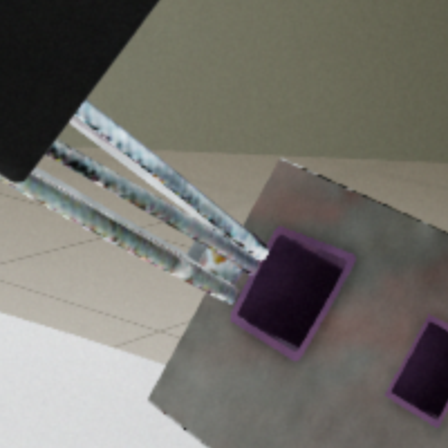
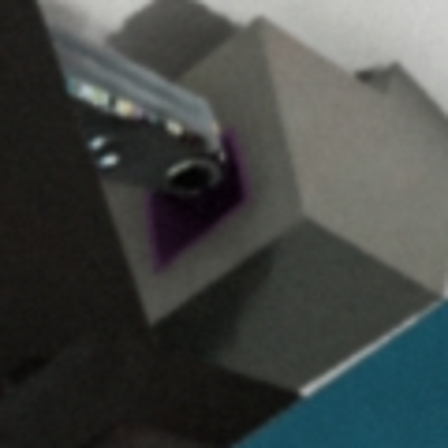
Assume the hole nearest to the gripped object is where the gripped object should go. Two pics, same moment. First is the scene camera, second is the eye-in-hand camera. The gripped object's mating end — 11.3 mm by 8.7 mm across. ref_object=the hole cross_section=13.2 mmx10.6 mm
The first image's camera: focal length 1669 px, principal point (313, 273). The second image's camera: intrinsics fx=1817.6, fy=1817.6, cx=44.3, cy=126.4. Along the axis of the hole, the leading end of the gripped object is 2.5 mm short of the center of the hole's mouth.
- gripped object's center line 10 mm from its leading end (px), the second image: (142, 132)
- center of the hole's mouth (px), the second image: (195, 199)
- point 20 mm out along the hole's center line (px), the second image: (63, 124)
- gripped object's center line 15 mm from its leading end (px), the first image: (146, 206)

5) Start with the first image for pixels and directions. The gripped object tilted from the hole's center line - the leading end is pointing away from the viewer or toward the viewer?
away

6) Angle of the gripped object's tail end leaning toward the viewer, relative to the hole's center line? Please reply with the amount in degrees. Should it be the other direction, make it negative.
4
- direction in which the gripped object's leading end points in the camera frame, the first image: [0.63, 0.43, 0.65]
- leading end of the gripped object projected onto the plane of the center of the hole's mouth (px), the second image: (226, 171)
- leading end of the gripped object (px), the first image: (246, 271)
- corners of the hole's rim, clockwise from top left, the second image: (148, 194), (230, 132), (246, 203), (159, 266)
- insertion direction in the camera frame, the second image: [0.74, 0.41, 0.53]
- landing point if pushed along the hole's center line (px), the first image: (263, 280)

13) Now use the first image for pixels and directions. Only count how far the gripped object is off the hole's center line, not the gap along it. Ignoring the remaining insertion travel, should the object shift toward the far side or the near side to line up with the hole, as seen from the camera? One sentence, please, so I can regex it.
It should shift toward the near side.

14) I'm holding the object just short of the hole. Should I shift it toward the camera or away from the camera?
I should shift it toward the camera.
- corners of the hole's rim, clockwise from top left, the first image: (282, 227), (348, 261), (297, 353), (234, 314)
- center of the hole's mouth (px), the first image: (290, 288)
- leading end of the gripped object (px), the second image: (211, 162)
